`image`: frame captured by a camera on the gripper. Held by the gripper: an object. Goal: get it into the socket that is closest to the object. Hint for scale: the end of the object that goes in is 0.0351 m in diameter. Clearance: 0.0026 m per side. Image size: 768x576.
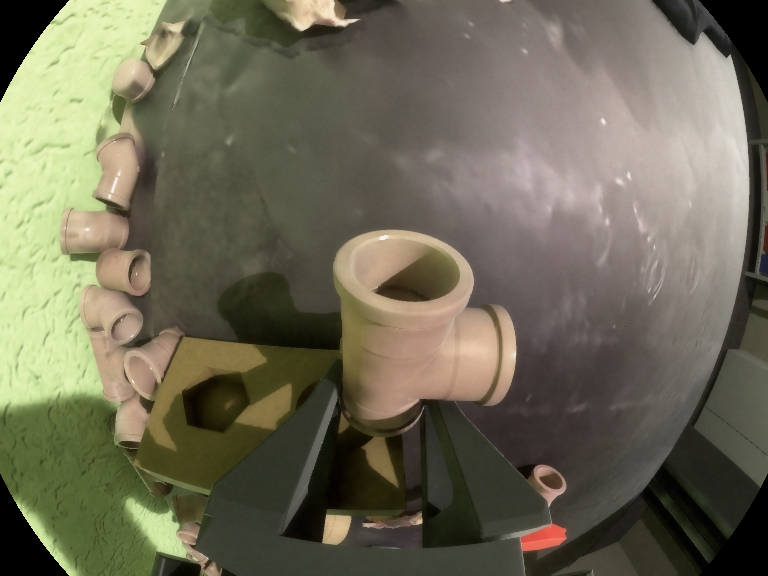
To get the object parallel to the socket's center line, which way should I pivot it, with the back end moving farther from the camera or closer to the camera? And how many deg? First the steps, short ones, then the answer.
If it were straight, the object would be seen about 28° from end-on
It's seen about 29° from end-on
Its back end leans 29 - 28 = 1° farther from the camera, so its leading end points closer to the camera
Final answer: 1° closer
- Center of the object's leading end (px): [381, 399]
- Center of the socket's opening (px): [338, 411]
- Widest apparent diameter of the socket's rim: 87 px
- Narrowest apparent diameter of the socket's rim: 77 px
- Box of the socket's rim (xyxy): [295, 375, 382, 452]
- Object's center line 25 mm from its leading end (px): [387, 365]
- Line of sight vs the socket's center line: 25°
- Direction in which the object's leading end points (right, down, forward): [-0.09, 0.76, 0.64]
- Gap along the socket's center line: 16.5 mm
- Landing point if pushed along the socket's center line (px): [378, 415]
